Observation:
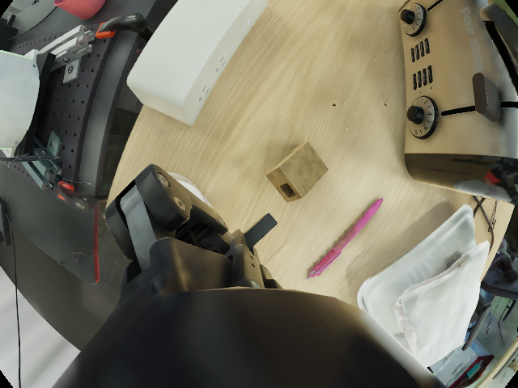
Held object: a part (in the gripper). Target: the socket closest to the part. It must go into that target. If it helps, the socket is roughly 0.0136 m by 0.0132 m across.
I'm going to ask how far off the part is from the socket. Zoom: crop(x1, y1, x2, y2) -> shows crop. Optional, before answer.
crop(230, 140, 330, 240)
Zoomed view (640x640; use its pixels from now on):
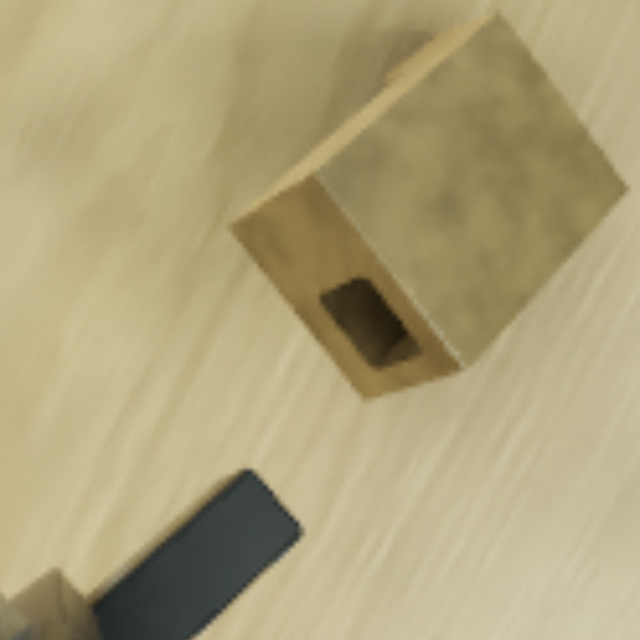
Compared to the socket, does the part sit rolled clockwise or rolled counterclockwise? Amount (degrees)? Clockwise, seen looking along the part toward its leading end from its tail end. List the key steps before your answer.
Across its leading end, its midline runs from [237, 468] to [294, 536]
Matched to the socket, that would run from [239, 467] to [293, 536]
So it's rolled about 6° counterclockwise
Final answer: Counterclockwise, 6 deg
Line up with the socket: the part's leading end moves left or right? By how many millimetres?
Left, 6.8 mm
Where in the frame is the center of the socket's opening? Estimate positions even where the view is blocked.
[369, 324]
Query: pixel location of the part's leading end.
[266, 502]
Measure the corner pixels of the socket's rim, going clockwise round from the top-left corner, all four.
[315, 296], [364, 273], [426, 353], [373, 371]
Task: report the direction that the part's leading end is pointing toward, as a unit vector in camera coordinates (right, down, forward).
[0.71, -0.60, 0.35]
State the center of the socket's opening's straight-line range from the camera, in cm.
18.7 cm
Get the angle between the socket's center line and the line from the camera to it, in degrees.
58 deg
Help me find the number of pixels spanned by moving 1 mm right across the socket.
7.4
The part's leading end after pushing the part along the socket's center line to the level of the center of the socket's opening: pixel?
[405, 359]
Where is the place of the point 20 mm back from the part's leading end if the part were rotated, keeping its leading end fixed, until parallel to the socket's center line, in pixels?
[159, 610]
